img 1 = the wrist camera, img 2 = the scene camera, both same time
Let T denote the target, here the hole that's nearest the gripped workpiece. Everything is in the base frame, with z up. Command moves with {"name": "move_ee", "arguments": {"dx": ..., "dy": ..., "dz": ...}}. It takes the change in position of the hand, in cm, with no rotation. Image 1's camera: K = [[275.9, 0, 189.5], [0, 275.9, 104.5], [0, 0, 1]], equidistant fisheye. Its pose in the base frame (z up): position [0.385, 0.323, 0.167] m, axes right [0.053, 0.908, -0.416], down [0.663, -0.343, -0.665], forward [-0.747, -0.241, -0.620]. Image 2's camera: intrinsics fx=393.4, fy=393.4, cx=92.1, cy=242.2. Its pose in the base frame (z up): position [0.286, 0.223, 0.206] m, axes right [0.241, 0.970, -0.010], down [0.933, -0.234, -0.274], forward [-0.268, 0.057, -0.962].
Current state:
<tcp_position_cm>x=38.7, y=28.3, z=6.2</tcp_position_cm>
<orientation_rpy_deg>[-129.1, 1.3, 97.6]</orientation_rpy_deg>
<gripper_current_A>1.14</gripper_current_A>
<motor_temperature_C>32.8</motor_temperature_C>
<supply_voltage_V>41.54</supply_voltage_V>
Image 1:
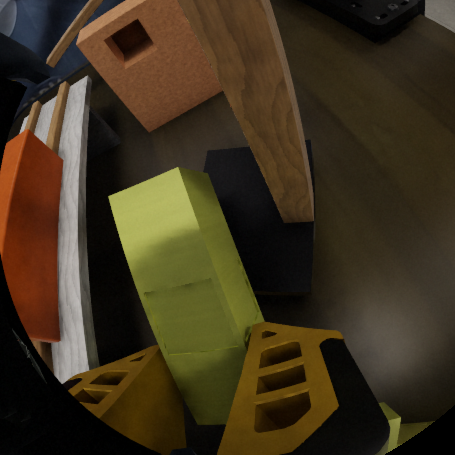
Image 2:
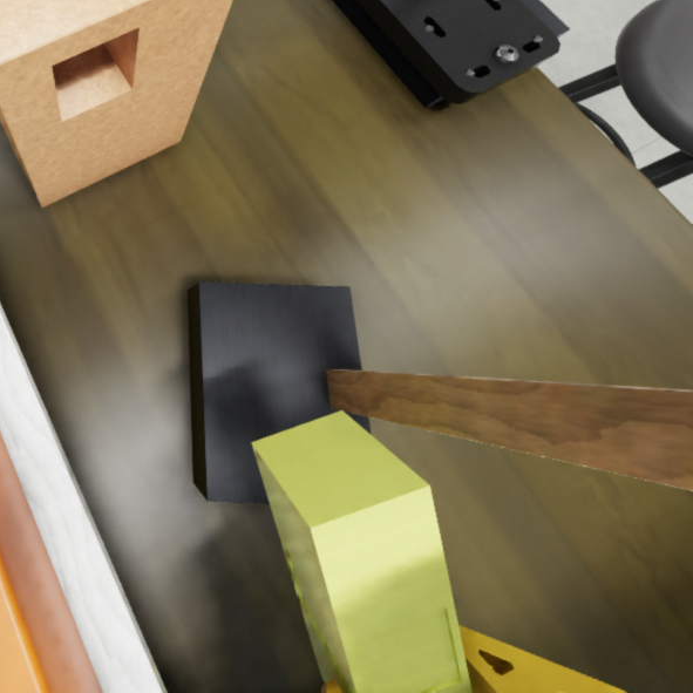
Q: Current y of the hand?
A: 28.3 cm
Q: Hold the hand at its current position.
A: {"name": "move_ee", "arguments": {"dx": 0.0, "dy": 0.0, "dz": 0.0}}
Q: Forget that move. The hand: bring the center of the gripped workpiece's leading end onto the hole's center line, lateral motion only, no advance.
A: {"name": "move_ee", "arguments": {"dx": 0.0, "dy": 0.0, "dz": 0.0}}
